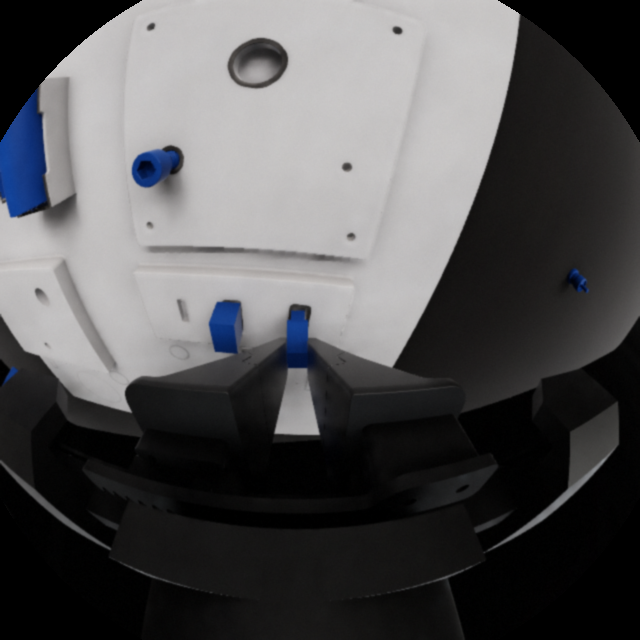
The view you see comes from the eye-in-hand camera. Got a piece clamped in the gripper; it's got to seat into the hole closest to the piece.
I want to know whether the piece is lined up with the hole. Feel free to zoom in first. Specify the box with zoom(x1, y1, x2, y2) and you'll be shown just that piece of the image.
zoom(240, 280, 340, 380)
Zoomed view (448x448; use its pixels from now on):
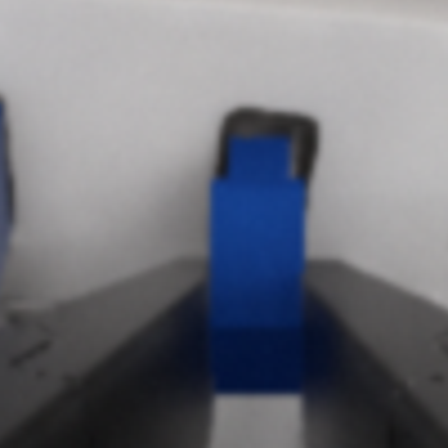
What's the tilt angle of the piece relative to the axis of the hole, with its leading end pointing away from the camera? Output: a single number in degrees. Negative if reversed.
+7
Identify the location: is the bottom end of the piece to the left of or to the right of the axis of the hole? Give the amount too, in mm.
0.3 mm left
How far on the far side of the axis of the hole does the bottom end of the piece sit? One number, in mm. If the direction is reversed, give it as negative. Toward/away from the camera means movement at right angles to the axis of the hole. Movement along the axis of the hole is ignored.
+0.2
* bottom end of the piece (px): [260, 201]
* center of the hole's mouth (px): [263, 185]
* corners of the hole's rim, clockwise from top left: [238, 120], [304, 126], [285, 244], [226, 239]
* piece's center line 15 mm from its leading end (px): [258, 286]
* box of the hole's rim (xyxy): [226, 120, 304, 244]
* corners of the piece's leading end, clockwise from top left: [229, 136], [289, 136], [289, 261], [233, 261]
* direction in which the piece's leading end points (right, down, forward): [-0.05, -0.59, 0.81]
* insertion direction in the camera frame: [-0.05, -0.68, 0.73]
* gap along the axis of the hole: 2.6 mm
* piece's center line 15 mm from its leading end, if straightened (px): [259, 298]
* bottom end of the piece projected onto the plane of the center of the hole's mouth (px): [260, 186]
